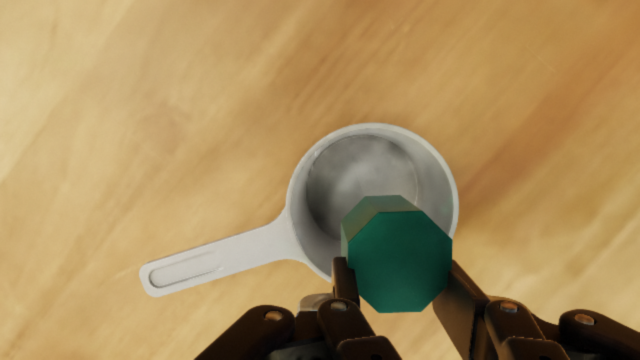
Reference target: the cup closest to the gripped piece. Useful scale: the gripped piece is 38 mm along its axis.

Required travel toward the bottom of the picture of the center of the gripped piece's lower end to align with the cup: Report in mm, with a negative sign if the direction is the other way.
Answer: -7
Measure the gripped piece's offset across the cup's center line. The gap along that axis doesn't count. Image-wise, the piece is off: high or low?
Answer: Low
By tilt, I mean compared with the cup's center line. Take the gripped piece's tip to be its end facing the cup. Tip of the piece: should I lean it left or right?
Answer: Right.
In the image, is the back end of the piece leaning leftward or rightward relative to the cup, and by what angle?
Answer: Rightward, 2°
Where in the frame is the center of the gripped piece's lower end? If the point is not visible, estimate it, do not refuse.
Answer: (382, 236)
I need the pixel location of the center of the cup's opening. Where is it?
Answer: (371, 210)
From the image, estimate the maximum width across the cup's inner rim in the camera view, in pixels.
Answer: 163 px
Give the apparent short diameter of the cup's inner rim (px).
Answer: 158 px
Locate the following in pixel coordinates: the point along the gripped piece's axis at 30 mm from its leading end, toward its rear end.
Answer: (396, 256)
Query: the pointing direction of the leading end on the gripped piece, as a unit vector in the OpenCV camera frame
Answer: [-0.02, -0.11, 0.99]
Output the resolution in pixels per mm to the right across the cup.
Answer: 2.0
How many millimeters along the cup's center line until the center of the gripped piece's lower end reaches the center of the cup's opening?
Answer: Unclear when looking along the axis: roughly 19 to 41 mm. A look from the side would help.
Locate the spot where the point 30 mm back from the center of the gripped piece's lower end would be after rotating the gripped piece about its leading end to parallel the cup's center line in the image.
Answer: (392, 257)
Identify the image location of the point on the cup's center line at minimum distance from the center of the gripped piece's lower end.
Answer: (376, 220)
